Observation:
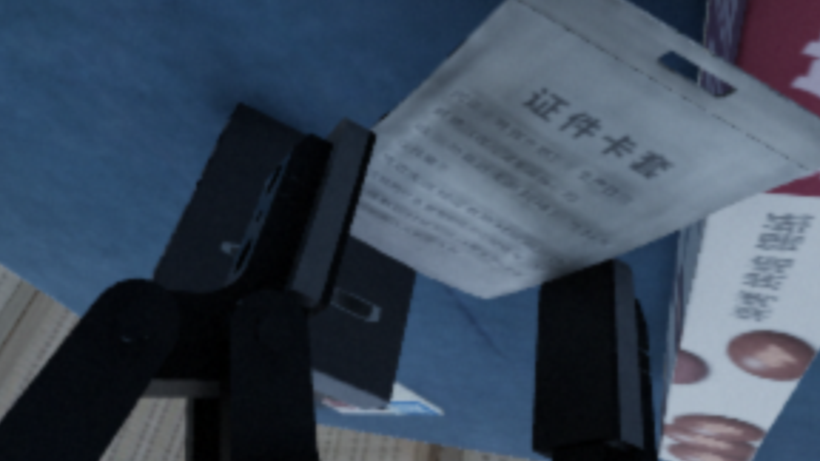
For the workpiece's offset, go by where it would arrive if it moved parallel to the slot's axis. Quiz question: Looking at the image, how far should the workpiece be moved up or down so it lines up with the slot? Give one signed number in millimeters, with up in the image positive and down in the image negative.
+18.3 mm

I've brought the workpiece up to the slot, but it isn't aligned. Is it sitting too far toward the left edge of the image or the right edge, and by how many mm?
The left edge, 7.8 mm
